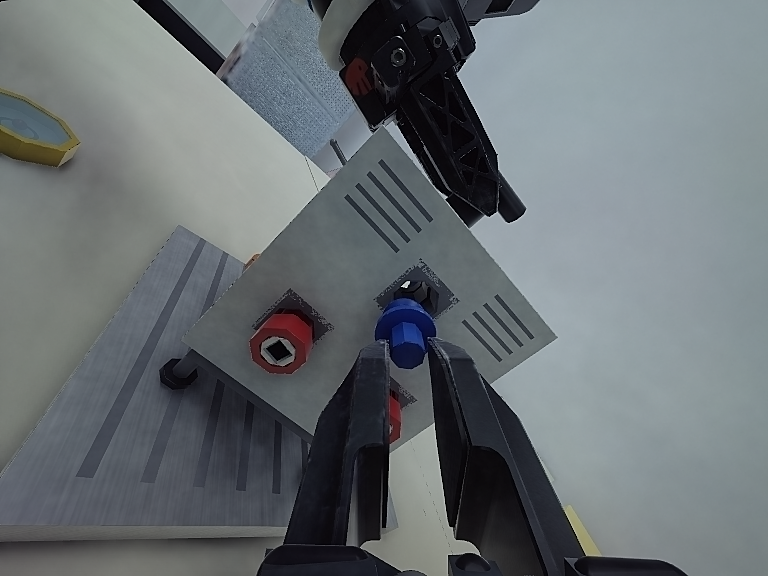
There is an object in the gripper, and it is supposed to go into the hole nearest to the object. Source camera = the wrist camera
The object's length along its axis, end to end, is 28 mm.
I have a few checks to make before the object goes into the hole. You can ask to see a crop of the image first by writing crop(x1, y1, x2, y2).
crop(330, 250, 460, 380)
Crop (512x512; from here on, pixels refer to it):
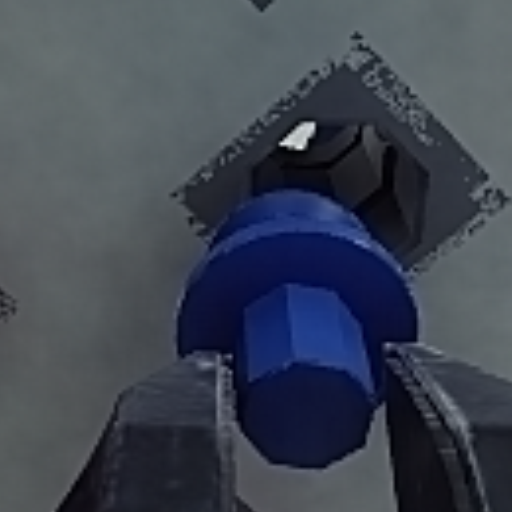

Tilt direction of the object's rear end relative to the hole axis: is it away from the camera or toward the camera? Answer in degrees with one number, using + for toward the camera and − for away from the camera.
-1

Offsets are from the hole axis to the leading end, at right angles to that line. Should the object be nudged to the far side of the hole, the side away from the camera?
No

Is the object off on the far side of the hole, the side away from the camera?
Yes

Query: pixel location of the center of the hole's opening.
(332, 204)

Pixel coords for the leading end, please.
(287, 259)

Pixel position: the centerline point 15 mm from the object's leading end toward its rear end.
(297, 334)

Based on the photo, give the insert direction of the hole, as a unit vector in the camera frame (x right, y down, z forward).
[-0.01, -0.36, 0.93]

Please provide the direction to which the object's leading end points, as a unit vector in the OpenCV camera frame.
[0.00, -0.38, 0.92]

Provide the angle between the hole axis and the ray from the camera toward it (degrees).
25

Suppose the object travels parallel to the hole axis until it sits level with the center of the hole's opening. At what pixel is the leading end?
(282, 229)

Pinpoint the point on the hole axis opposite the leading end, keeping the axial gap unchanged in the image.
(341, 233)
